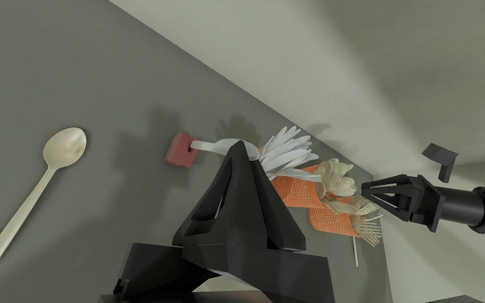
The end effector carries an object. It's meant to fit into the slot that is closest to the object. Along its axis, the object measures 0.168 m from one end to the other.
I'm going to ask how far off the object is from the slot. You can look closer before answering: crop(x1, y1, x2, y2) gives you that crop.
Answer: crop(140, 90, 240, 190)
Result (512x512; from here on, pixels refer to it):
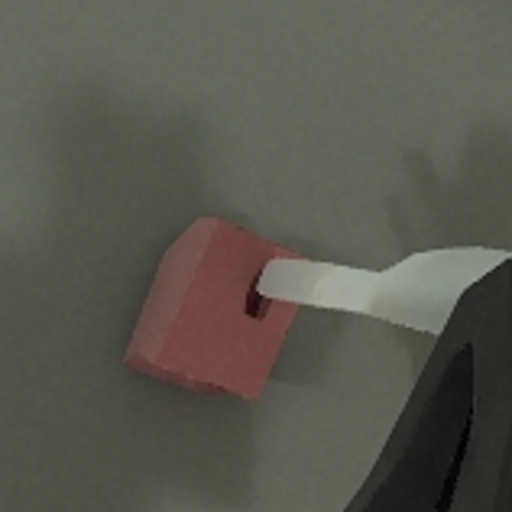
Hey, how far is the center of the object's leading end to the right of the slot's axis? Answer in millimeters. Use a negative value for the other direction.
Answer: 0
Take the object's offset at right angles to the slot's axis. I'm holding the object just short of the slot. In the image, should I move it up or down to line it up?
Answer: down
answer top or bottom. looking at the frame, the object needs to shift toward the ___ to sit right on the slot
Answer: bottom
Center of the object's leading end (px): (265, 276)
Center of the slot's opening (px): (262, 290)
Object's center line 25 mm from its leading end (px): (290, 280)
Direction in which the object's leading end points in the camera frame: [-0.51, -0.08, 0.86]
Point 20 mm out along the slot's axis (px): (281, 295)
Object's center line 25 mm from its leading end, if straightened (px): (290, 281)
